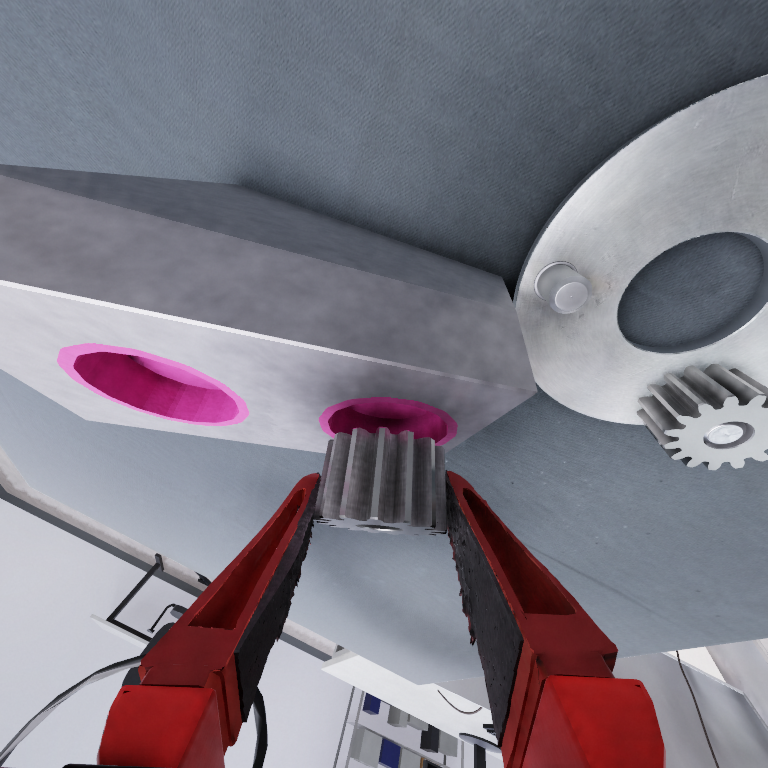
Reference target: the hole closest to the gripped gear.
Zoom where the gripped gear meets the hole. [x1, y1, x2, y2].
[260, 390, 510, 640]
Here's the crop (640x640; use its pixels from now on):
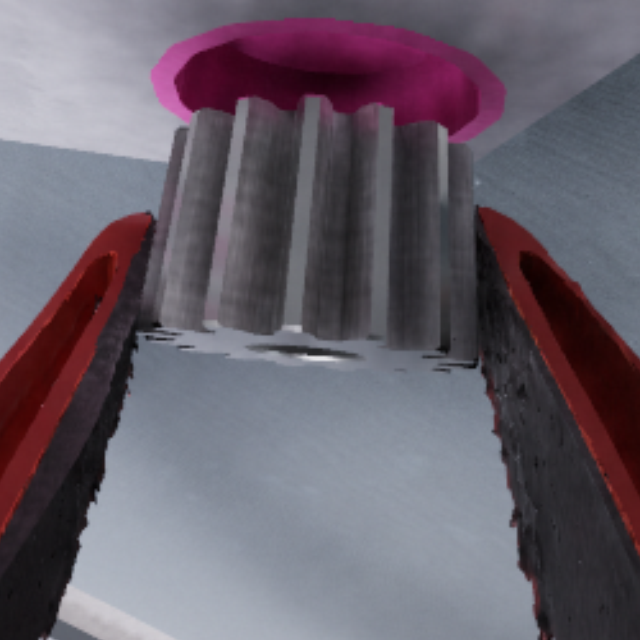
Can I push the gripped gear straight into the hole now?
Yes. It's lined up and straight, so guide it straight in.
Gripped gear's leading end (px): (323, 153)
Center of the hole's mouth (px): (326, 103)
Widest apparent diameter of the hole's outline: 306 px
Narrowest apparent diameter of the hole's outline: 119 px
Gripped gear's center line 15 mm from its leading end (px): (313, 263)
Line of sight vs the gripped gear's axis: 71°
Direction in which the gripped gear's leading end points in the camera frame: [0.08, -0.84, 0.54]
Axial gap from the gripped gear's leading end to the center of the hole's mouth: 7.9 mm
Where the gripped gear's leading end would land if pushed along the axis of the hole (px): (326, 102)
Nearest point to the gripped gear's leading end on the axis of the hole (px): (323, 154)
